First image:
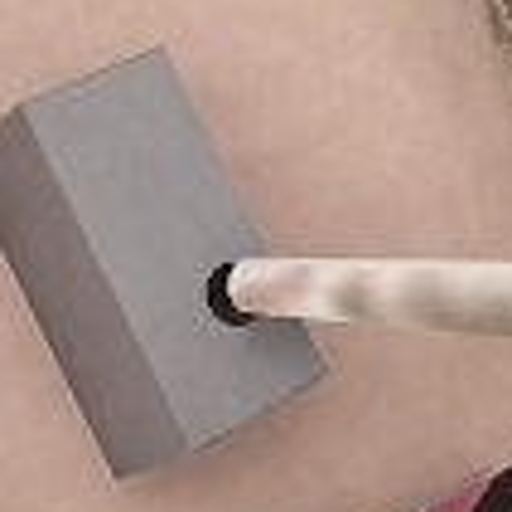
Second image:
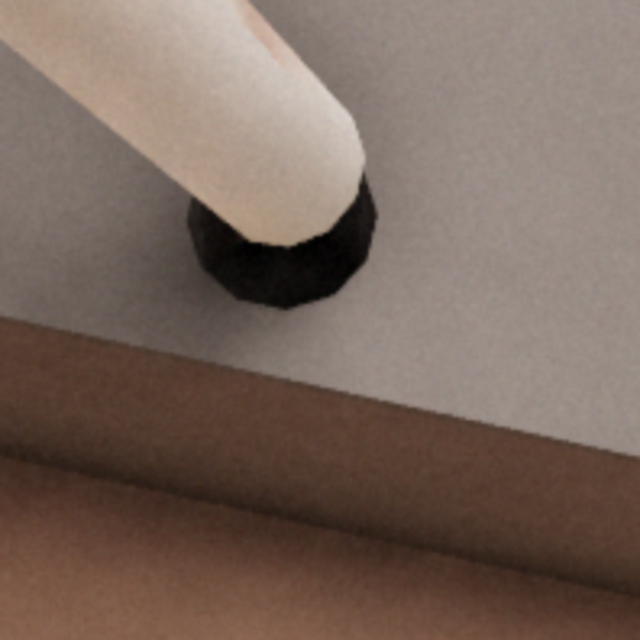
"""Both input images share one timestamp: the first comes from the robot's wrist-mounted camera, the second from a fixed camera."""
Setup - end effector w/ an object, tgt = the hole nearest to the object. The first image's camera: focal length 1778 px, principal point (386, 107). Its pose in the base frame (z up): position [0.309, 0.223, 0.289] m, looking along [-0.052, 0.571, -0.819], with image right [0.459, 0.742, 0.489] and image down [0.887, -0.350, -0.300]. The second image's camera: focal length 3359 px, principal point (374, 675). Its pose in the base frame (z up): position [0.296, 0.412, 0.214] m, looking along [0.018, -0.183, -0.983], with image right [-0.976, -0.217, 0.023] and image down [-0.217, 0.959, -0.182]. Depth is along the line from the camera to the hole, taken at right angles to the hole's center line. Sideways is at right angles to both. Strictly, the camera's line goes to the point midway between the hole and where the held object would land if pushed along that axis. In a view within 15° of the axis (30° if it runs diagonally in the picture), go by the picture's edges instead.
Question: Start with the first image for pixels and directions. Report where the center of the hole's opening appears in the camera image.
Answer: (235, 294)
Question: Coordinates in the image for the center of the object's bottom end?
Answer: (251, 285)
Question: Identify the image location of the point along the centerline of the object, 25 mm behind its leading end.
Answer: (356, 291)
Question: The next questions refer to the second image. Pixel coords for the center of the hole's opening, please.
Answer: (281, 217)
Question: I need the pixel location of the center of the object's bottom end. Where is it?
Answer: (286, 167)
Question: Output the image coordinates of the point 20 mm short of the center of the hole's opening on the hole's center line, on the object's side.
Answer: (280, 87)
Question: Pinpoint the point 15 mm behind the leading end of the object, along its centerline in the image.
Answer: (187, 72)
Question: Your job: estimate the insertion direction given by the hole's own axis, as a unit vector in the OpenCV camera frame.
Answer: [-0.02, 0.18, 0.98]
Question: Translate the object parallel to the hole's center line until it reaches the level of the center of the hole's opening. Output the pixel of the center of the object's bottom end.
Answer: (287, 210)
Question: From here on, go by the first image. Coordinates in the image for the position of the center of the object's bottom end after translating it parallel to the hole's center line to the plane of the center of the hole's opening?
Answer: (232, 294)
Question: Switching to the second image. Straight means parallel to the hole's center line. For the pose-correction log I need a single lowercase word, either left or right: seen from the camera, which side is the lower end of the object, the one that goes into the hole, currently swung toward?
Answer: right
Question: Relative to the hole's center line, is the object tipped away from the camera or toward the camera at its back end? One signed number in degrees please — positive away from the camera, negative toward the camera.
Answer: -0.4
